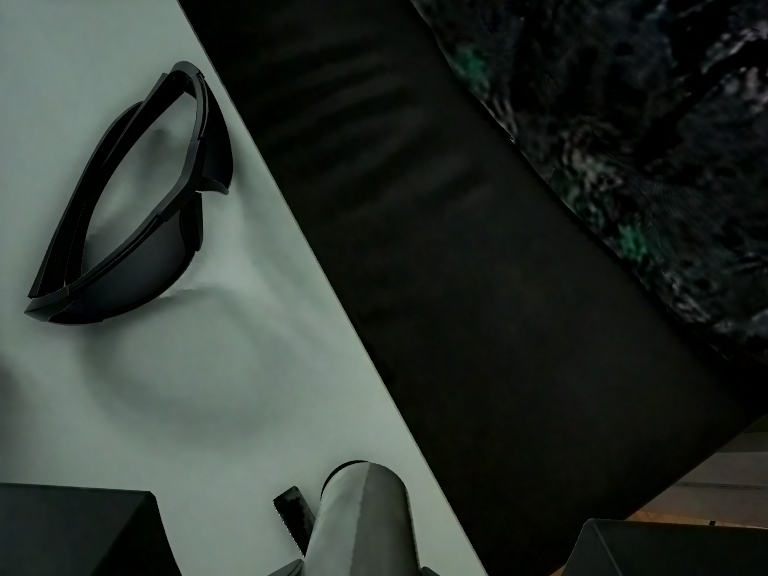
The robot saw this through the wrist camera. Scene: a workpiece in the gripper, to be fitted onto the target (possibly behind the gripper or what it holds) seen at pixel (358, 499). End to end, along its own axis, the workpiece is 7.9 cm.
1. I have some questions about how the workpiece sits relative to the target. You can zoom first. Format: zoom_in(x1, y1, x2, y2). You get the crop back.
zoom_in(260, 380, 440, 560)
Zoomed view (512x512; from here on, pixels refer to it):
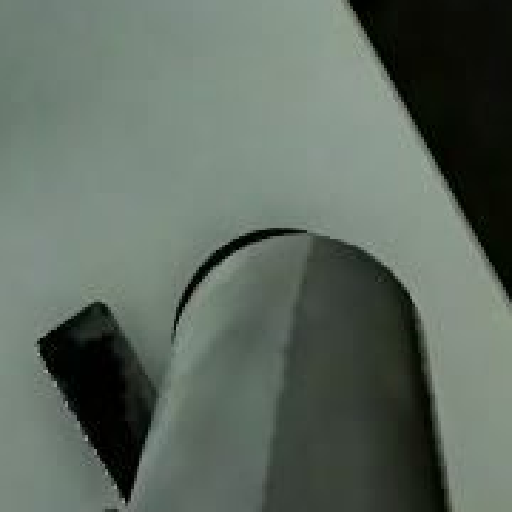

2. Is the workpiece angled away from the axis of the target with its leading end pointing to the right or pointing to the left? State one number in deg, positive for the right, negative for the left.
+11

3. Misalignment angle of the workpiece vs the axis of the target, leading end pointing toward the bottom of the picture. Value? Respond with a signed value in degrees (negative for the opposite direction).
-18

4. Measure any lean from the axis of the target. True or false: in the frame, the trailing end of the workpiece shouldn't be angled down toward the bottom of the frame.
True

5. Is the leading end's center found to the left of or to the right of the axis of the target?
Left

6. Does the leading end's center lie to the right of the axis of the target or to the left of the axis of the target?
Left

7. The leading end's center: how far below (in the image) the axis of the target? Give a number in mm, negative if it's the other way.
0
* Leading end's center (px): (300, 362)
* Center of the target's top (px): (279, 340)
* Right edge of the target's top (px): (384, 339)
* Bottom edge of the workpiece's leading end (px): (299, 491)
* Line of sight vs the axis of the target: 10°
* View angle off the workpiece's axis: 22°
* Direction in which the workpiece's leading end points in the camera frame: [-0.01, 0.01, 1.00]

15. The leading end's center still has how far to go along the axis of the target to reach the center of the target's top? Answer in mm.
Unclear from nearly end-on: probably 33 to 58 mm. A side view would settle it.
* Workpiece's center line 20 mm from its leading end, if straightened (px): (332, 376)
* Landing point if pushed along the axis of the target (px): (248, 340)
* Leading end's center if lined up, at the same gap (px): (337, 362)
